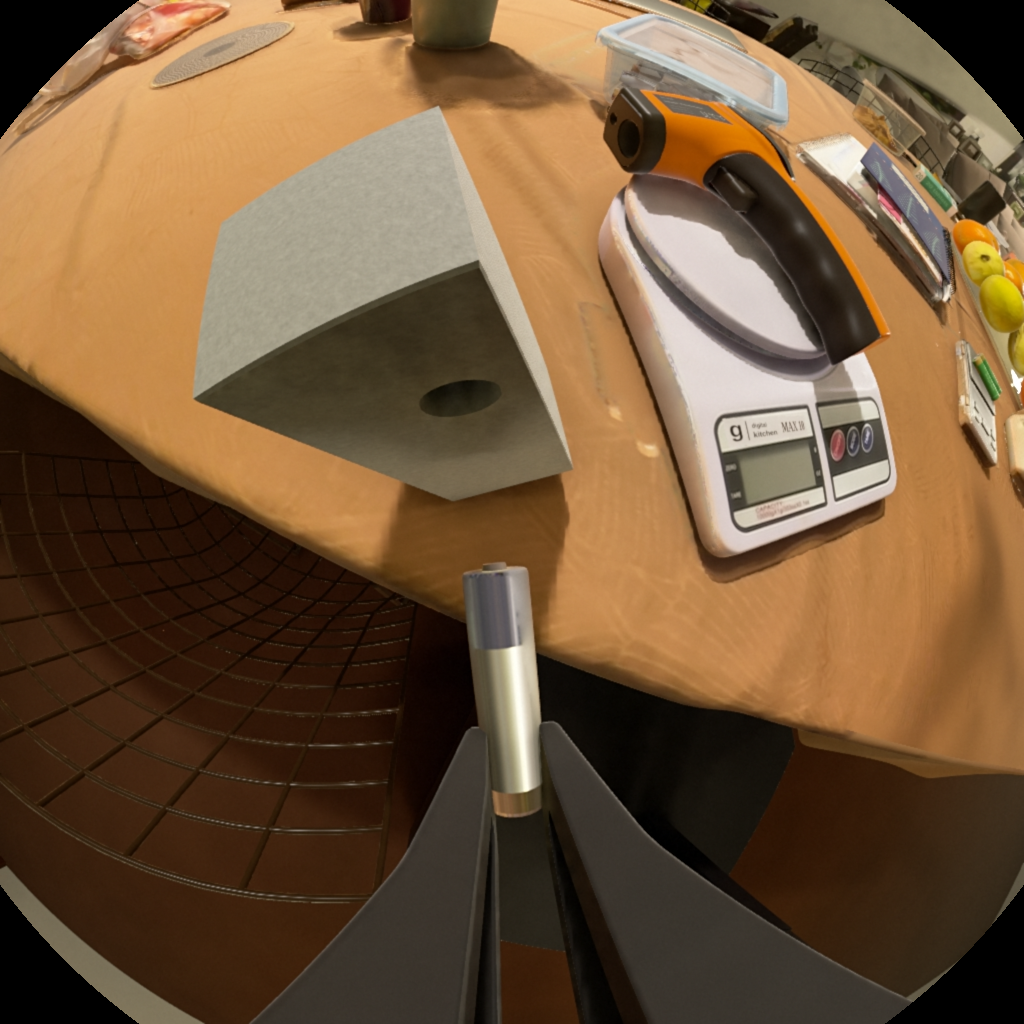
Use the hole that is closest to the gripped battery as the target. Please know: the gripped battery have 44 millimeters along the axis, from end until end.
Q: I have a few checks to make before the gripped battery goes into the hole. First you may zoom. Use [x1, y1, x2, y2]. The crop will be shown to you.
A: [140, 280, 730, 870]
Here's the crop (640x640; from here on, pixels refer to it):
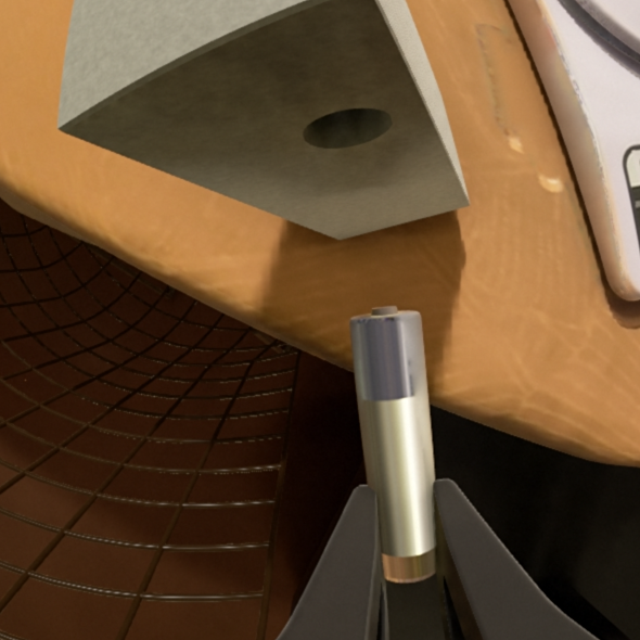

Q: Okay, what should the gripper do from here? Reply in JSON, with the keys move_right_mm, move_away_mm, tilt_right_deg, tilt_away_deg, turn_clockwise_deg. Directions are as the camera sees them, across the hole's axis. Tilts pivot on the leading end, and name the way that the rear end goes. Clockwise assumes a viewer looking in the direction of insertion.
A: {"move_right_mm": 0.0, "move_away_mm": -0.4, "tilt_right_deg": 7, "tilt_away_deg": -6, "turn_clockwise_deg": 0}
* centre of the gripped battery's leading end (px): (384, 307)
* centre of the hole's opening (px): (347, 129)
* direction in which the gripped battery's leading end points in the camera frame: [-0.09, -0.99, 0.06]
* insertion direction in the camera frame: [-0.21, -0.96, 0.16]
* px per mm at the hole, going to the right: 6.4
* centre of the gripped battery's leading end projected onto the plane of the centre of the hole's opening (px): (348, 130)
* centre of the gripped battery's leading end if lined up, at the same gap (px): (383, 307)
